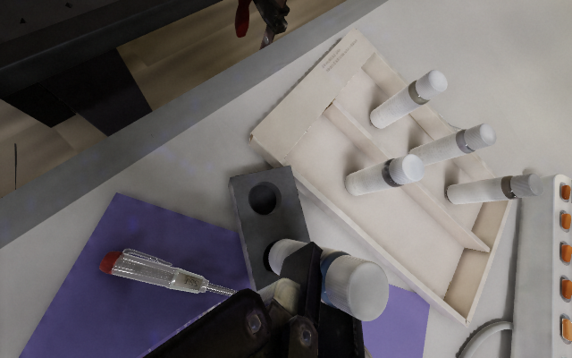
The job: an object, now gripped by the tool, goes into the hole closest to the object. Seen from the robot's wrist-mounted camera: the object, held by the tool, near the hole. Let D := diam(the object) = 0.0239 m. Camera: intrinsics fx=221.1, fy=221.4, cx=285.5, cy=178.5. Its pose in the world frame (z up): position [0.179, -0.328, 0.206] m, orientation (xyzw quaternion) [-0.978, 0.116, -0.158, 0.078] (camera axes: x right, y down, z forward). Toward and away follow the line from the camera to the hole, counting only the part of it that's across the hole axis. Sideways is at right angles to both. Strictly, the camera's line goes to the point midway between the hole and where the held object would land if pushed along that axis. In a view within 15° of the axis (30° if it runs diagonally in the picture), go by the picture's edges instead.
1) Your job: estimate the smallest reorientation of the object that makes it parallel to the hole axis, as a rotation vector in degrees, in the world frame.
[-4, -7, 0]
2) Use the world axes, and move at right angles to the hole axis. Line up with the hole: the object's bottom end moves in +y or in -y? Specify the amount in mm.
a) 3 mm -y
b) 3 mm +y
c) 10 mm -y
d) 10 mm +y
a
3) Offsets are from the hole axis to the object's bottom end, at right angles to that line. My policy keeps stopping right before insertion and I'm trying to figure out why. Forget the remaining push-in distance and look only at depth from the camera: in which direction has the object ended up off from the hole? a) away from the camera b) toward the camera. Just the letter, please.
b
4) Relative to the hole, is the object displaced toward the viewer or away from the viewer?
Toward the viewer
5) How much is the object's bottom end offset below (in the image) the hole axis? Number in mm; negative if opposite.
-2
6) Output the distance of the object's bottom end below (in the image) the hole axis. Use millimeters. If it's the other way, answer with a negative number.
-2
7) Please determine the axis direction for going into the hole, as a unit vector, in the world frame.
[0.00, 0.00, -1.00]
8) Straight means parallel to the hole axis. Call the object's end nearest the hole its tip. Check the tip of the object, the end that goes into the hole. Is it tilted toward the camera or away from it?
Toward the camera
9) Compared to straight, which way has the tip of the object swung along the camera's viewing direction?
Toward the camera
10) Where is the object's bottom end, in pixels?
(283, 256)
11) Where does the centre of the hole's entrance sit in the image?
(280, 257)
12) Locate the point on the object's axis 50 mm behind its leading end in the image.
(326, 273)
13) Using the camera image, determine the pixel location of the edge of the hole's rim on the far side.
(294, 265)
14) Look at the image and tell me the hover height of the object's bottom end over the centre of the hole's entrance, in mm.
13 mm
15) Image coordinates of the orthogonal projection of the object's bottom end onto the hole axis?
(285, 260)
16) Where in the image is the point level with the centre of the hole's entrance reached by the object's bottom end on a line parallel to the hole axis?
(278, 253)
